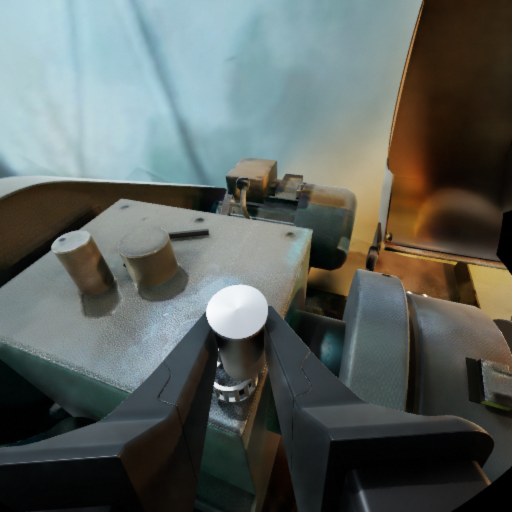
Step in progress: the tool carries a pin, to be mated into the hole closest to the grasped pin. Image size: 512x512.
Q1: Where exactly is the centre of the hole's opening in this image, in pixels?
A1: (230, 365)
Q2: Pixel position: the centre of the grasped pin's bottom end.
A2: (243, 359)
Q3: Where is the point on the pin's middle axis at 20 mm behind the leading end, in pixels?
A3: (241, 341)
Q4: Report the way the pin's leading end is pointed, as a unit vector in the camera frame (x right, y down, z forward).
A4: [0.02, 0.66, 0.75]
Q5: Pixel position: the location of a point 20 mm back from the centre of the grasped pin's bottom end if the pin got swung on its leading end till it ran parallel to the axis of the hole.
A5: (240, 335)
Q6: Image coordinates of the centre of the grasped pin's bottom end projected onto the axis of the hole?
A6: (230, 363)
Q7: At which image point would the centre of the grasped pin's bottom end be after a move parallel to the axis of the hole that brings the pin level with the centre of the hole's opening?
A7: (244, 361)
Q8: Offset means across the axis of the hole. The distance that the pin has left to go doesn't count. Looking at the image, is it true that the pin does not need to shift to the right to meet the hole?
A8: Yes
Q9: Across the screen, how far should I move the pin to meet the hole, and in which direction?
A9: 7 mm to the left
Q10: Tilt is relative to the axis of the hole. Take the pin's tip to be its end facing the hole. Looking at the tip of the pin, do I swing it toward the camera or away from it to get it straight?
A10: Toward
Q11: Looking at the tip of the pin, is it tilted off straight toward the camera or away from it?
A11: Away
